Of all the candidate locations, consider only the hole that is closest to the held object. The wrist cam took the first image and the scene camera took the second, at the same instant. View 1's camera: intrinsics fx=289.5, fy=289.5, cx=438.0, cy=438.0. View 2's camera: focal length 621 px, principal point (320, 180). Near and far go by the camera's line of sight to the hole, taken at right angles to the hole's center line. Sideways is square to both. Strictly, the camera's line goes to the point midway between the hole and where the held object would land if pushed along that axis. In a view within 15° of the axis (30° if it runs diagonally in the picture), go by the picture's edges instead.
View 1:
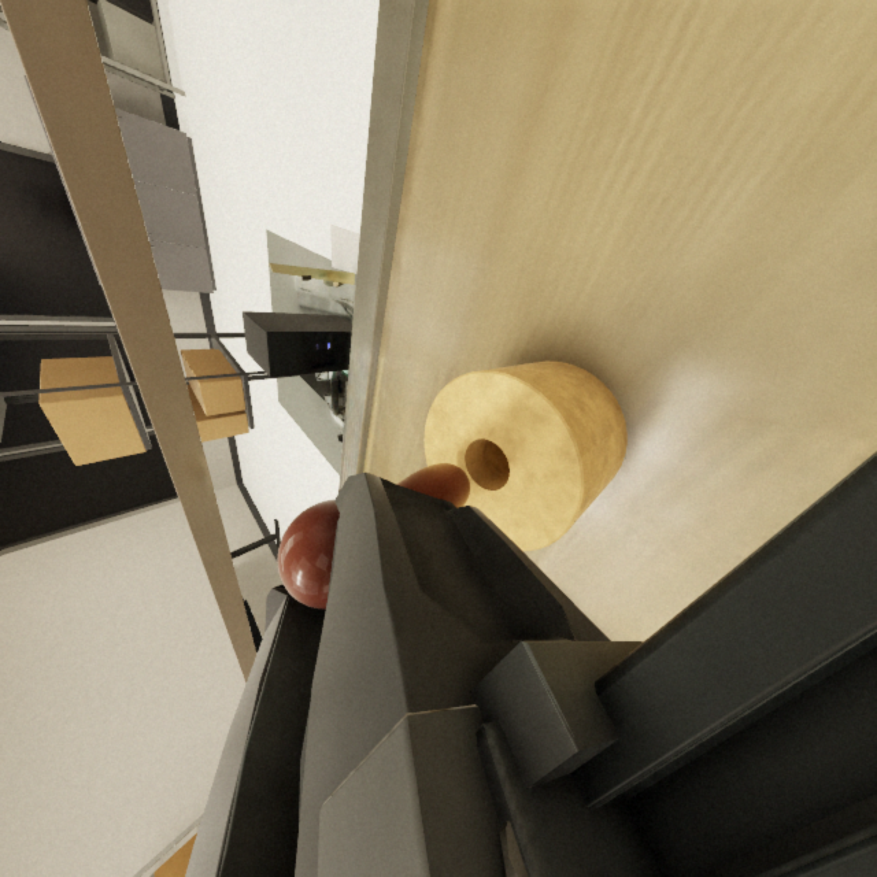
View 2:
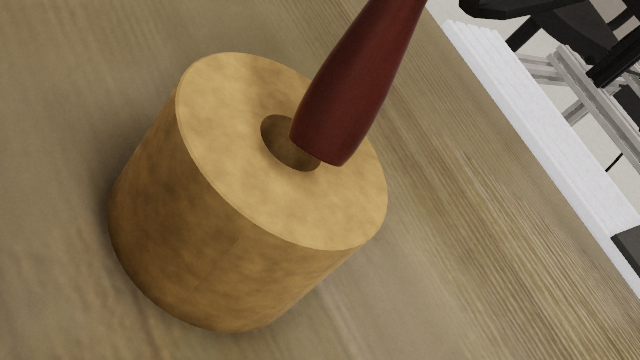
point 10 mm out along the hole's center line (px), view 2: (311, 119)
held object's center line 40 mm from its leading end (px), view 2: (393, 11)
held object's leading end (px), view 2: (314, 151)
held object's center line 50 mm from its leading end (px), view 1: (376, 527)
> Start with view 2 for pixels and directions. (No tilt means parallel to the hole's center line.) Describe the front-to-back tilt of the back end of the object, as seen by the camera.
Leaning away from the camera
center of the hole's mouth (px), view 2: (291, 142)
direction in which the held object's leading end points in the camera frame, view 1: [0.37, -0.04, 0.93]
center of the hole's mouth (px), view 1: (485, 465)
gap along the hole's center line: 10 mm
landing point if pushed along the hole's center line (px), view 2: (293, 174)
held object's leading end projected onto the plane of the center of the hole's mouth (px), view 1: (466, 476)
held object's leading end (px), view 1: (450, 485)
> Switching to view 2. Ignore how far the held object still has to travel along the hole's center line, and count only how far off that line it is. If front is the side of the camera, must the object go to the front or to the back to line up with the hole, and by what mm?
To the back, 10 mm.
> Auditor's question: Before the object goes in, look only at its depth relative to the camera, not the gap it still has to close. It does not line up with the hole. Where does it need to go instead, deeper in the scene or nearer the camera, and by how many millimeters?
Deeper in the scene, 10 mm
